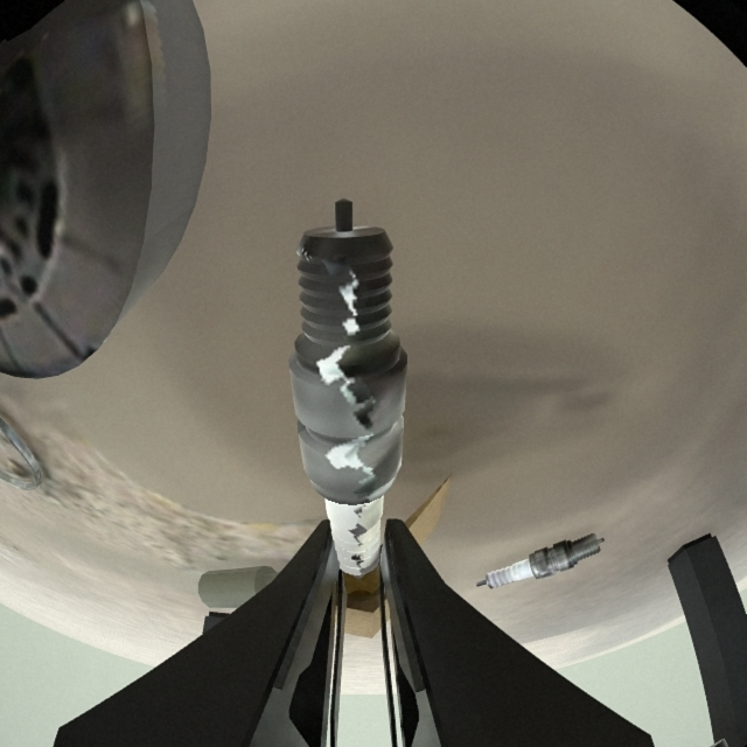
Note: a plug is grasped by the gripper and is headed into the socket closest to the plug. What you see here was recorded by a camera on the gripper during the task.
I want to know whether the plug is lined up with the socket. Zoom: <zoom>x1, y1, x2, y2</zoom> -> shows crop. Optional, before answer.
<zoom>260, 440, 490, 670</zoom>
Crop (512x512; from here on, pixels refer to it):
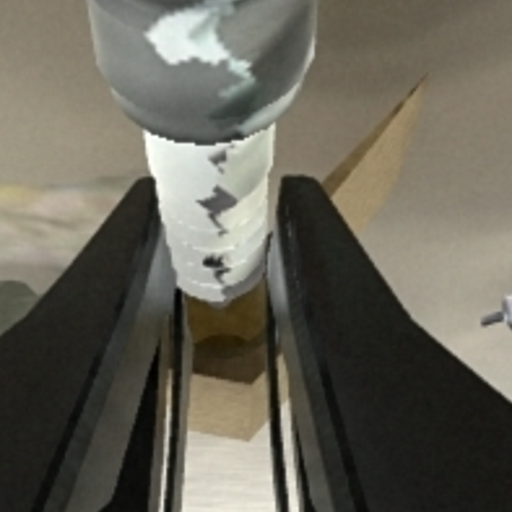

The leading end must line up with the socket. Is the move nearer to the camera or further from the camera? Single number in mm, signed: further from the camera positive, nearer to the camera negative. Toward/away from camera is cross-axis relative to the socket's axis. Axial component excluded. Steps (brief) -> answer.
Leading end at (218, 297), socket at (220, 301)
Gap along the axis ≈ 14.9 mm
Pushed straight in, it lands at (220, 333)
Its miss has a component of 31.5 px nearer to the camera
Scale that way ≈ 6.68 px/mm
Offset = 31.5 / 6.68 = 4.7 mm
Answer: 4.7

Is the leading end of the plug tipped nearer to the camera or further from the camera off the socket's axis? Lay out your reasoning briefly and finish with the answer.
Leading end at (218, 297)
30 mm back along its center line: (209, 142)
If it were straight, that would be at (212, 186)
The difference has a component of 46.5 px further from the camera
At about 9.38 px/mm, that's 46.5 / 9.38 = 5.0 mm
Its back end leans asin(5.0 / 30) = 10° that way, so its leading end points nearer to the camera
Answer: Nearer
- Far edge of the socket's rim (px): (217, 255)
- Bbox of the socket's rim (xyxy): [169, 256, 271, 348]
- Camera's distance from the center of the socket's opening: 12.1 cm
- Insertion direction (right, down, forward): [-0.01, 0.77, 0.64]
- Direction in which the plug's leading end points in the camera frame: [0.00, 0.86, 0.51]
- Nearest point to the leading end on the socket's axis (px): (218, 262)
